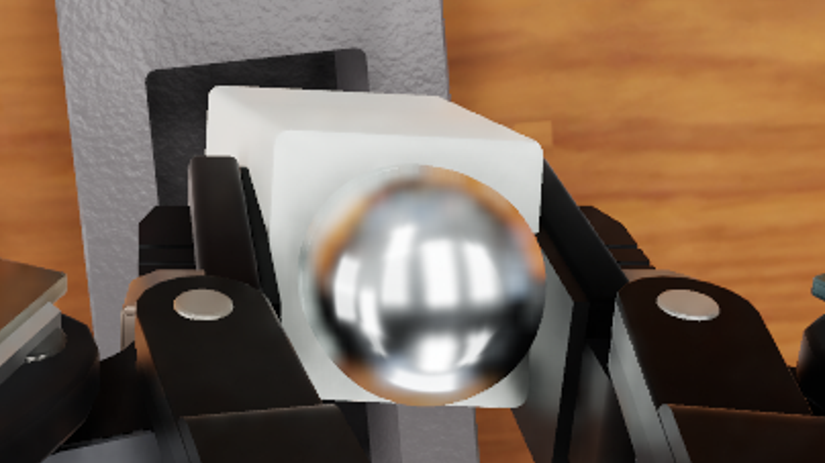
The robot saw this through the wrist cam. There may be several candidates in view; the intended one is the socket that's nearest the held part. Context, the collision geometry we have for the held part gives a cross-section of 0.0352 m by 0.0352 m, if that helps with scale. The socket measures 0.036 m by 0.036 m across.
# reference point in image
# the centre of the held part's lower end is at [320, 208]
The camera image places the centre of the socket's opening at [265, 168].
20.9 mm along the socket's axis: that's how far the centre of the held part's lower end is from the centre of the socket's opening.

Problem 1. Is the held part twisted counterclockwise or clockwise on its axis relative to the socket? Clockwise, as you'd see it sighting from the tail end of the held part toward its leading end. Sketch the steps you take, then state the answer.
Across its leading end, its midline runs from [314, 325] to [327, 90]
Matched to the socket, that would run from [332, 325] to [308, 91]
So it's rolled about 9° clockwise
=> Clockwise

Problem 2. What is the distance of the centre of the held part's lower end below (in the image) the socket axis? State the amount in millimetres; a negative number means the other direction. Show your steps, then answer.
Leading end at [320, 208], socket at [265, 168]
Gap along the axis ≈ 20.9 mm
Pushed straight in, it lands at [301, 184]
Its miss has a component of 16.8 px toward the bottom of the picture
Scale that way ≈ 6.05 px/mm
Offset = 16.8 / 6.05 = 2.8 mm
=> +2.8

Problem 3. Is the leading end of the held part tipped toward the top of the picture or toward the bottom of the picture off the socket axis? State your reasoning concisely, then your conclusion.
Leading end at [320, 208]
50 mm back along its center line: [383, 255]
If it were straight, that would be at [388, 290]
The difference has a component of 34.6 px toward the top of the picture
At about 8.57 px/mm, that's 34.6 / 8.57 = 4.0 mm
Its tail end leans asin(4.0 / 50) = 5° that way, so its leading end points toward the bottom of the picture
=> Down

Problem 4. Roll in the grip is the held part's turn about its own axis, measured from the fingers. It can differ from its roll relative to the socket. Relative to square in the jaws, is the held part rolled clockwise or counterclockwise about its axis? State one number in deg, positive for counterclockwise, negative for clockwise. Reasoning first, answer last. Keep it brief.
Across its leading end, its midline runs from [314, 325] to [327, 90]
Square in the fingers, that would run from [319, 325] to [322, 90]
So it's rolled about 3° clockwise
=> -3
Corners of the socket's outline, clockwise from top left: [143, 70], [365, 46], [384, 263], [167, 287]
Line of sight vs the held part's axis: 10°
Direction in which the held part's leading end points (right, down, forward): [-0.01, -0.05, 1.00]
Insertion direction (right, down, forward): [-0.02, -0.13, 0.99]
